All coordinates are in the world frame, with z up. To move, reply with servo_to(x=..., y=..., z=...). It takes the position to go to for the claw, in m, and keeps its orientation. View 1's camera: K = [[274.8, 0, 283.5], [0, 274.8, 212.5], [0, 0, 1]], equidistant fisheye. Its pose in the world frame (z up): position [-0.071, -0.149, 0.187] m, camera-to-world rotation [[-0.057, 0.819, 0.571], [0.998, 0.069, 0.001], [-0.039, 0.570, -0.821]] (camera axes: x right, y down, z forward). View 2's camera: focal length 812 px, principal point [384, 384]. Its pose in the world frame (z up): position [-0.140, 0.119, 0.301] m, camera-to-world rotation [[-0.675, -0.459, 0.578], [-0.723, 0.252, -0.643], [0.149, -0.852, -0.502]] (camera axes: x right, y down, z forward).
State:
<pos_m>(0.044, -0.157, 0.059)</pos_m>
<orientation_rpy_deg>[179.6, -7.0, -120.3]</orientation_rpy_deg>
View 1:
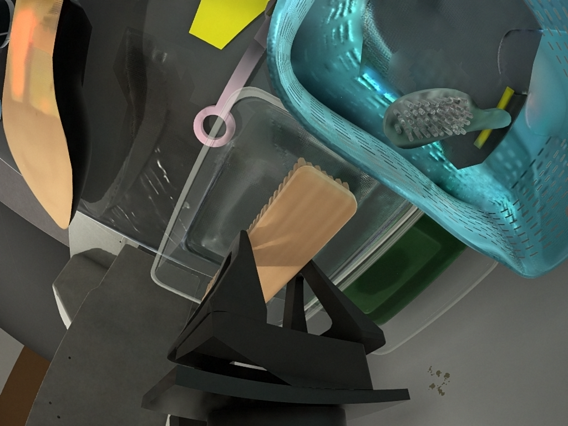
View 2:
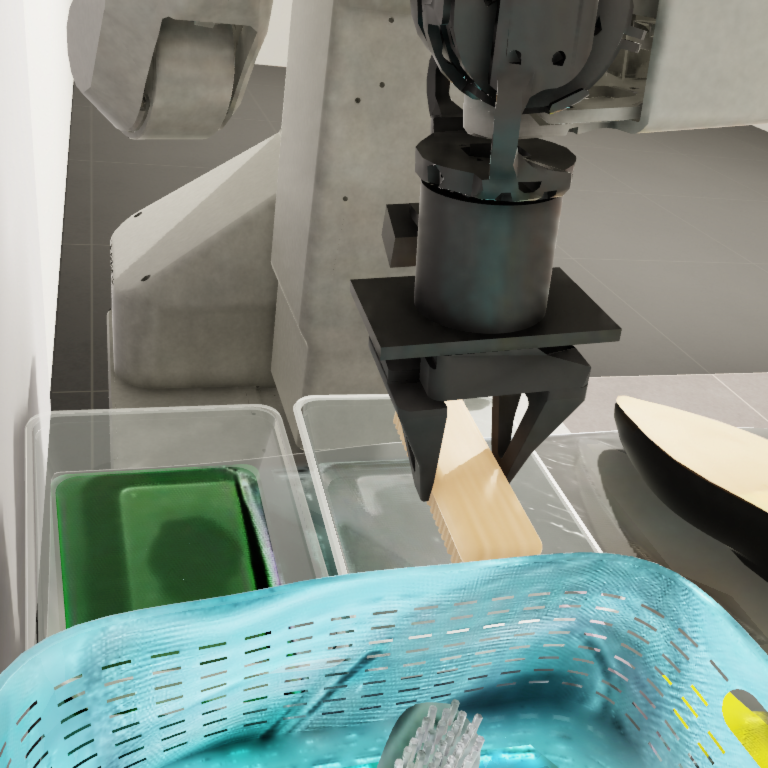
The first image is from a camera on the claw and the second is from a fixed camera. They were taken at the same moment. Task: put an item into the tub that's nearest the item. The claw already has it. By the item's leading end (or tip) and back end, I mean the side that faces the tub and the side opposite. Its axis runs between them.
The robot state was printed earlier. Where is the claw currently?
(0.044, -0.157, 0.059)
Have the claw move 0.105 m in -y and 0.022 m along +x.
servo_to(x=0.066, y=-0.262, z=0.059)
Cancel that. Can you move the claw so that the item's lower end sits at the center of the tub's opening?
servo_to(x=0.051, y=-0.159, z=0.056)
